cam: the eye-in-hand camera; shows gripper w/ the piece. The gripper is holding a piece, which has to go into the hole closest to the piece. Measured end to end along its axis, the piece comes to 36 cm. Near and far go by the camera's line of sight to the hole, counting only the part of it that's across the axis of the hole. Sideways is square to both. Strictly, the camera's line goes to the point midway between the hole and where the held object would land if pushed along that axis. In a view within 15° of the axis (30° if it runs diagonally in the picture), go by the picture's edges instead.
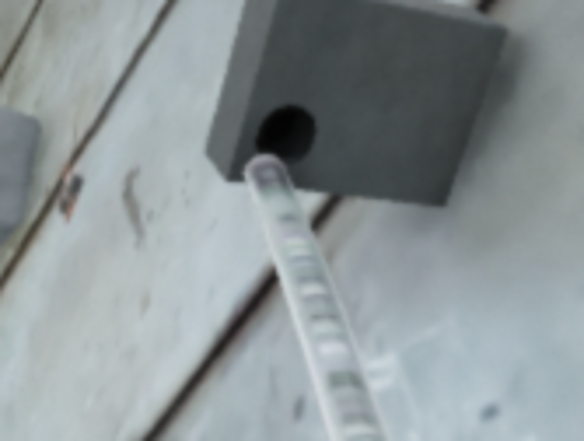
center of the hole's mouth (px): [286, 136]
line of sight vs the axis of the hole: 31 deg
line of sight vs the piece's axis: 29 deg
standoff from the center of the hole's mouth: 4.2 mm
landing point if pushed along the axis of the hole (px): [258, 164]
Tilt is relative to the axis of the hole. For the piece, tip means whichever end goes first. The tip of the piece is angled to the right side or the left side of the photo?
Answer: It is angled to the right side.
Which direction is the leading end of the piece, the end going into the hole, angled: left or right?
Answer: right
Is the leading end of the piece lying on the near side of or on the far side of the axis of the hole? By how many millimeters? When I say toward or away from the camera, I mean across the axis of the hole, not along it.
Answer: far side, 0.9 mm
